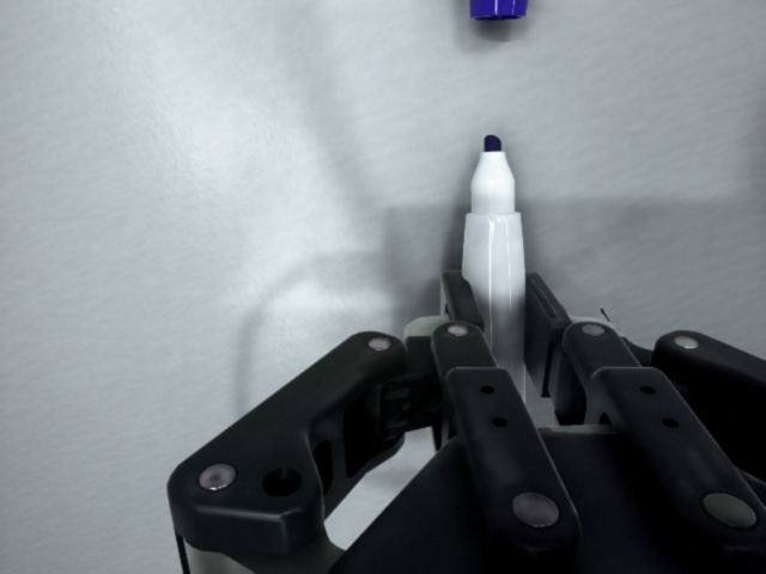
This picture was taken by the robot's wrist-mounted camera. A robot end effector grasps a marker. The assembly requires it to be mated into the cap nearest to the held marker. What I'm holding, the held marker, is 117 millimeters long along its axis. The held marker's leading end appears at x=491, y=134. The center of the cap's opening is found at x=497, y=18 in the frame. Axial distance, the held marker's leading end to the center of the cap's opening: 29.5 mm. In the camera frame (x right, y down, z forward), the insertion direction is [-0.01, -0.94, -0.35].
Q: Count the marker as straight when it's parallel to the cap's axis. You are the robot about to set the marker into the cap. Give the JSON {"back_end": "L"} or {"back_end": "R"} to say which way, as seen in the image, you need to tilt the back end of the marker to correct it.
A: {"back_end": "L"}
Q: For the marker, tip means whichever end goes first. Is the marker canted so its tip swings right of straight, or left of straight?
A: Left
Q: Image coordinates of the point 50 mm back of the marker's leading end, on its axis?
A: x=491, y=310
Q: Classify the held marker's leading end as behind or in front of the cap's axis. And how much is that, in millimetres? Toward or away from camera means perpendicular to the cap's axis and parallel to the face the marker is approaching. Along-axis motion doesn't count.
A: Can't tell exactly from this view: probably between 7.0 mm in front and 8.0 mm behind. A closer look or another angle would help.
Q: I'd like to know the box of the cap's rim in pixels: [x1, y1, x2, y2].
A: [473, 15, 522, 20]
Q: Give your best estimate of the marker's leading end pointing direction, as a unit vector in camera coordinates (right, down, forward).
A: [-0.04, -0.98, -0.17]
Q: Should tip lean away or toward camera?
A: toward
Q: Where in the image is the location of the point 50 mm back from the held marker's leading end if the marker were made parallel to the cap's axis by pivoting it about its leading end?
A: x=482, y=301
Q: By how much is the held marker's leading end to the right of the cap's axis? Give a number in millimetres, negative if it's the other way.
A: 0.0
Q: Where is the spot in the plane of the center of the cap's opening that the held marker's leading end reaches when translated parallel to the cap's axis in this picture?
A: x=497, y=17
